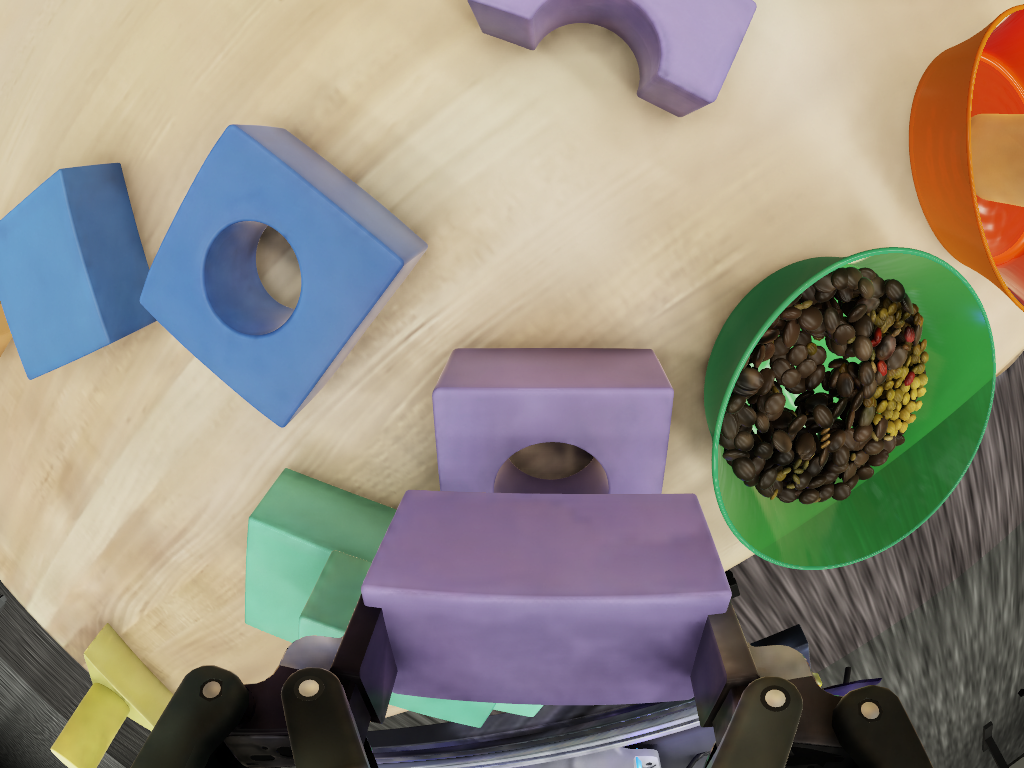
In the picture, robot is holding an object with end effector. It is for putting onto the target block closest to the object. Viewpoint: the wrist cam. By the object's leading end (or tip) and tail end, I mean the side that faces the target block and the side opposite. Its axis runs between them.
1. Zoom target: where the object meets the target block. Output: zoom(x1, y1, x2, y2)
zoom(250, 308, 710, 768)
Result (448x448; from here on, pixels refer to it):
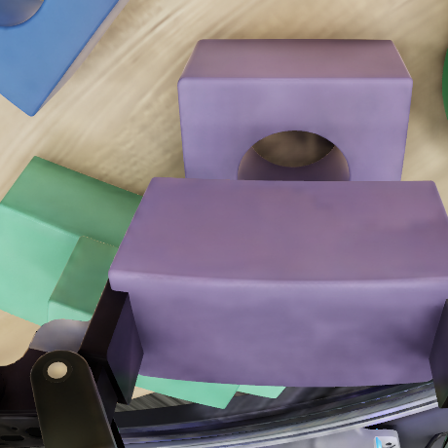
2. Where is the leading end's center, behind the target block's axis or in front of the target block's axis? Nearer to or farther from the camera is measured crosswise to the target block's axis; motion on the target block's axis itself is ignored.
in front
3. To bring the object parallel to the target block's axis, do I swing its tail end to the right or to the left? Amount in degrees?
1 degree right
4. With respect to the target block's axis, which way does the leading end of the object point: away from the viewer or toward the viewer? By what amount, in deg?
0 degrees
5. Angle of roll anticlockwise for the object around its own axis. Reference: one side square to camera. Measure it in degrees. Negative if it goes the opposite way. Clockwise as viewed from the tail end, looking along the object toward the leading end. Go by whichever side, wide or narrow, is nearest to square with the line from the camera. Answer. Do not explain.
0
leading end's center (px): [291, 235]
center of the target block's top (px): [293, 180]
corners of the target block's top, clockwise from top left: [174, 77], [415, 78], [389, 260], [192, 258]
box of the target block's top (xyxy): [174, 77, 415, 260]
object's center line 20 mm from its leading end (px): [289, 285]
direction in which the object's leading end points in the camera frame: [0.07, -0.38, 0.92]
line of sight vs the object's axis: 40 degrees
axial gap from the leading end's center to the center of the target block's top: 36.0 mm
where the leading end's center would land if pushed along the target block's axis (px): [291, 167]
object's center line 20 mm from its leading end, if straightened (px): [290, 285]
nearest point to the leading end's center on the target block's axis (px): [294, 249]
